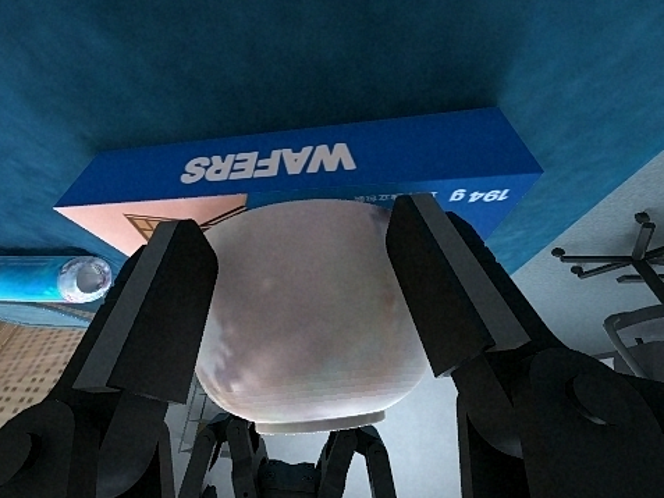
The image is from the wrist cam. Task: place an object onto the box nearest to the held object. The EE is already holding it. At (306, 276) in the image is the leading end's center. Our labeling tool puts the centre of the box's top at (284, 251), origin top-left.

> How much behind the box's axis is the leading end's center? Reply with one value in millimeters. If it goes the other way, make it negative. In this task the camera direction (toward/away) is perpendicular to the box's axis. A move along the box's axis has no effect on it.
-8.4

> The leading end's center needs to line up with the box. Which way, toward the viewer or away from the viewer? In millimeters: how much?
away, 8.4 mm

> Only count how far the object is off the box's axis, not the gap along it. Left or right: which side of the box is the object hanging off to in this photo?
right

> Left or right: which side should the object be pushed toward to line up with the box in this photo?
left

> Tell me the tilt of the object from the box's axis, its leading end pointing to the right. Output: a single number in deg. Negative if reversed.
-8.1

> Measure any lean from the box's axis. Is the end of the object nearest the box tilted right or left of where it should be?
left

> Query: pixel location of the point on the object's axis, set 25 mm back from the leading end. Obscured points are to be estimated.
(310, 326)

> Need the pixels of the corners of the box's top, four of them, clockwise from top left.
(50, 207), (548, 169), (452, 283), (173, 285)

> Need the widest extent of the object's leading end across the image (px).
242 px

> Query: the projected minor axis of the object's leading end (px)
111 px

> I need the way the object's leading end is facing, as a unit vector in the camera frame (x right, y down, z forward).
[-0.08, -0.84, 0.54]

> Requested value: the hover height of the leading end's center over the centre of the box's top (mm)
18.7 mm

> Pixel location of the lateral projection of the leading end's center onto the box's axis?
(280, 281)
